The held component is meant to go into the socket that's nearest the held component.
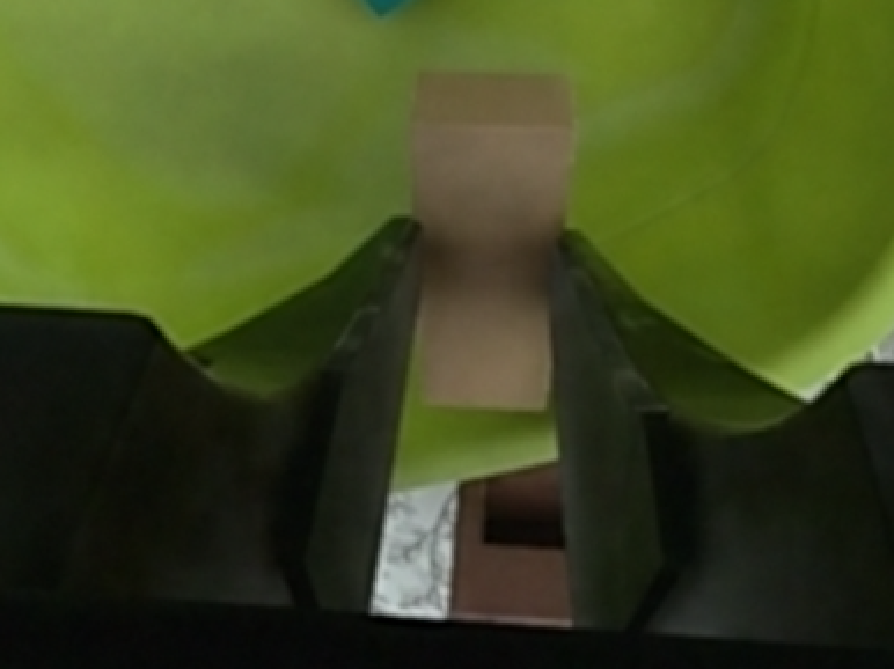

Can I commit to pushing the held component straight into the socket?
No. Swing the held component's rear end 7 deg closer to the camera, pivoting on its leading end. Shift the held component 0.0113 m right and 0.0020 m closer to the camera. Then guide it straight in.
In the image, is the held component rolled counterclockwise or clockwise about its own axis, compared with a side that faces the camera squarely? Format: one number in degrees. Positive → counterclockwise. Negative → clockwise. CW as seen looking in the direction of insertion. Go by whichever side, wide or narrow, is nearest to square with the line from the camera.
0
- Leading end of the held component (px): (484, 378)
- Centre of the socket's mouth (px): (531, 514)
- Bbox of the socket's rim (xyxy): [478, 479, 584, 551]
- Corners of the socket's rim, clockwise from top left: (482, 479), (583, 485), (584, 551), (478, 544)
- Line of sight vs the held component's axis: 34 deg
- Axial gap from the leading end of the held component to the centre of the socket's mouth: 0.0710 m
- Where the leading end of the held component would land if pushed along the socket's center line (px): (489, 504)
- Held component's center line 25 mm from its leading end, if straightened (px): (481, 315)
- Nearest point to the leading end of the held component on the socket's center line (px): (538, 388)
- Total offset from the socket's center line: 0.0115 m
